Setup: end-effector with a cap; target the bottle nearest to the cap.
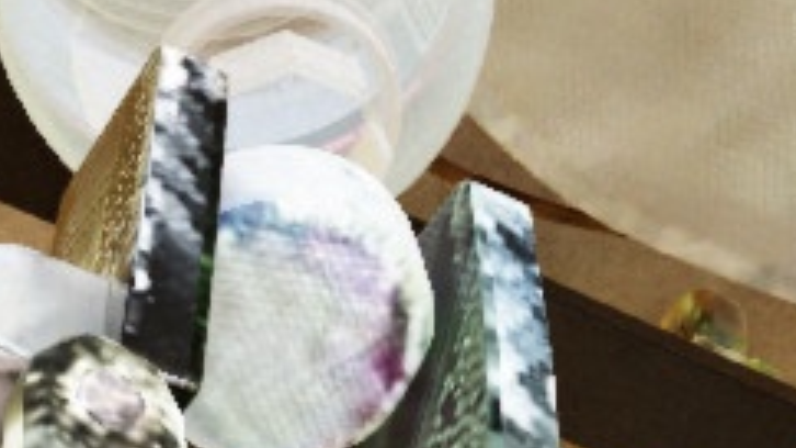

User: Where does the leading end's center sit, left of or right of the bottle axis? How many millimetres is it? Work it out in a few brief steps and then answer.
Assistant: Leading end at (271, 280), bottle at (288, 157)
Gap along the axis ≈ 22.8 mm
Pushed straight on, it lands at (248, 168)
Its miss has a component of 42.1 px left
Scale that way ≈ 9.84 px/mm
Offset = 42.1 / 9.84 = 4.3 mm
Final answer: Left, 4.3 mm
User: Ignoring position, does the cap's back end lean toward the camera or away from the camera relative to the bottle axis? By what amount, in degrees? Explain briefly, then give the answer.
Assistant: If it were straight, the cap would be seen about 30° from end-on
It's seen about 29° from end-on
Its back end leans 30 - 29 = 1° toward the camera, so its leading end points away from the camera
Final answer: Toward, 1°
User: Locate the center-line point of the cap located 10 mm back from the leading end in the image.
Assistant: (284, 336)
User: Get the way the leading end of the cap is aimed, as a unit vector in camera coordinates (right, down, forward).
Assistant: [-0.11, -0.34, 0.93]
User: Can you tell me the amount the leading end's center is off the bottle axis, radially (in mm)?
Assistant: 4.3 mm
